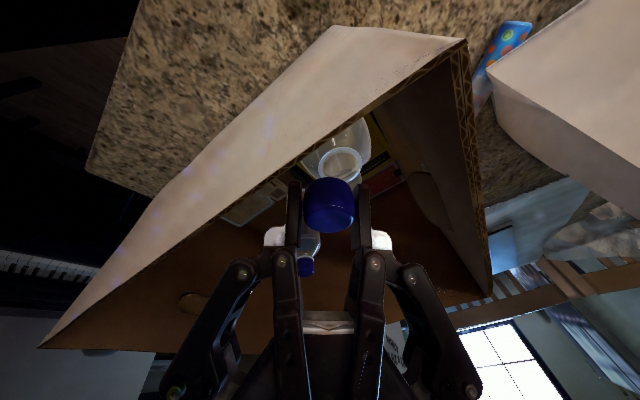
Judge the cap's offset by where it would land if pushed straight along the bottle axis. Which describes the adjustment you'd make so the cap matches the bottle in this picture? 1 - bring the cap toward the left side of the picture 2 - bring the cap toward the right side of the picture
2

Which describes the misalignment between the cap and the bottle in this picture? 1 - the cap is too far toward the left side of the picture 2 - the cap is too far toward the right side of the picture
1

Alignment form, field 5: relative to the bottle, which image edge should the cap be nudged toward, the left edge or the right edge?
Right edge

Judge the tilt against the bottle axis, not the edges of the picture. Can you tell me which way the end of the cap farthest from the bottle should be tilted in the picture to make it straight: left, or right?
Right

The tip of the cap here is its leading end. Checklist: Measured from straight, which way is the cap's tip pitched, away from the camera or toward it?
The tip is pitched 5° toward the camera.

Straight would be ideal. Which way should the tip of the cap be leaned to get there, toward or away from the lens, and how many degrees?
Away from the lens, 5°
